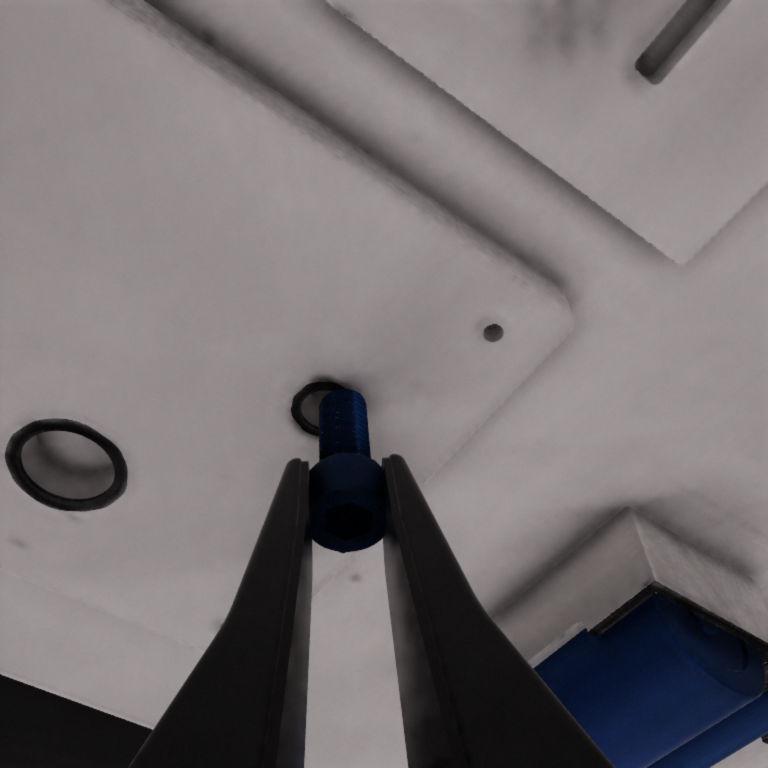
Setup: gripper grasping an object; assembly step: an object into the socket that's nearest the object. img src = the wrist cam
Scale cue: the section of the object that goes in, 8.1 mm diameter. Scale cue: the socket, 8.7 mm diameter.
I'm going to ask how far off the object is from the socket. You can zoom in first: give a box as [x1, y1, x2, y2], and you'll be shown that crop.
[180, 310, 430, 560]
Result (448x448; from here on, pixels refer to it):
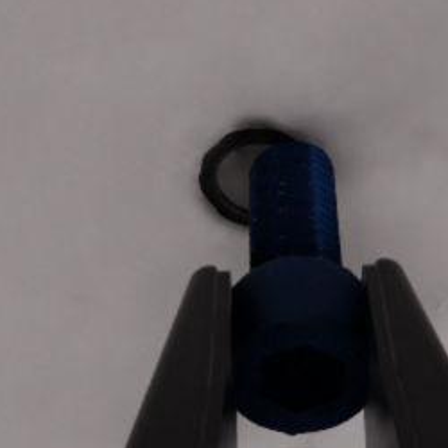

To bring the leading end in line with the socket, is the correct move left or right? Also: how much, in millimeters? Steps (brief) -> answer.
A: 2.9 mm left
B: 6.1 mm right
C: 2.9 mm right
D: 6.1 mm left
Leading end at (291, 172), socket at (261, 180)
Gap along the axis ≈ 1.8 mm
Pushed straight in, it lands at (292, 161)
Its miss has a component of 29.4 px right
Scale that way ≈ 10.3 px/mm
Offset = 29.4 / 10.3 = 2.9 mm
So: A

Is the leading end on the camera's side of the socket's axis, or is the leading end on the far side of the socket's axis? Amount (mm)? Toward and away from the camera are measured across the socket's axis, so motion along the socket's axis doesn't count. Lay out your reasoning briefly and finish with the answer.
Leading end at (291, 172), socket at (261, 180)
Gap along the axis ≈ 1.8 mm
Pushed straight in, it lands at (292, 161)
Its miss has a component of 21.5 px towards the camera
Scale that way ≈ 8.32 px/mm
Offset = 21.5 / 8.32 = 2.6 mm
So: 2.6 mm to the camera's side

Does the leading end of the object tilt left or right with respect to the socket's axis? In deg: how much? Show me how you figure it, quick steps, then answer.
Leading end at (291, 172)
20 mm back along its center line: (298, 310)
If it were straight, that would be at (282, 311)
The difference has a component of 15.8 px right
At about 11.88 px/mm, that's 15.8 / 11.88 = 1.3 mm
Its back end leans asin(1.3 / 20) = 4° that way, so its leading end points left
So: 4° left
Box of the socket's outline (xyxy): [216, 144, 306, 216]
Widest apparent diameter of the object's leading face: 85 px
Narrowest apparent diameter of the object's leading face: 68 px
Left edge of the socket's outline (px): (216, 177)
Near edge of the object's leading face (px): (294, 137)
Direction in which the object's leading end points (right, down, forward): [-0.07, -0.56, 0.82]
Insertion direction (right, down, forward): [0.00, -0.56, 0.83]
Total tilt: 4°
